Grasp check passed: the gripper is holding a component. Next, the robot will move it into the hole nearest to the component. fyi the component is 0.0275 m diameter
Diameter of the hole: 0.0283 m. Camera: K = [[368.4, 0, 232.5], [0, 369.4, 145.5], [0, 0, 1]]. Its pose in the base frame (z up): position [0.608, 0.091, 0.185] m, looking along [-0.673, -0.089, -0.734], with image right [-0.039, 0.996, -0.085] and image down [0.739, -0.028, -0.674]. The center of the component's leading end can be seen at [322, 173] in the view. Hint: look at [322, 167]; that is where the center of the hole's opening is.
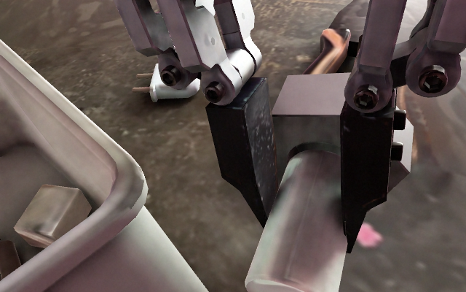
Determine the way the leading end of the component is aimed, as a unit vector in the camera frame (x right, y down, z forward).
[0.36, -0.71, 0.61]

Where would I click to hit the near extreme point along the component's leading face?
[329, 149]

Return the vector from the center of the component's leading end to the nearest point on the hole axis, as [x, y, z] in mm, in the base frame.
[-0.1, -0.4, 1.5]

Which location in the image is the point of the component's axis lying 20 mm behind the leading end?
[310, 215]

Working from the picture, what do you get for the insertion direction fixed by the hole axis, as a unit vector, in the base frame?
[-0.95, 0.32, 0.00]

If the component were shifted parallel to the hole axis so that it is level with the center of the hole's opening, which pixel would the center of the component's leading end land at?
[323, 170]

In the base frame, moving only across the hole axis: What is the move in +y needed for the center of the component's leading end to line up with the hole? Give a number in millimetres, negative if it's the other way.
0

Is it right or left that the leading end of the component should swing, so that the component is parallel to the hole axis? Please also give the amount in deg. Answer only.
0°

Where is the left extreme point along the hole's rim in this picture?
[286, 157]

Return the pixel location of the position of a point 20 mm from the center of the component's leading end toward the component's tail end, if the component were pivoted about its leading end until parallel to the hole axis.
[311, 215]
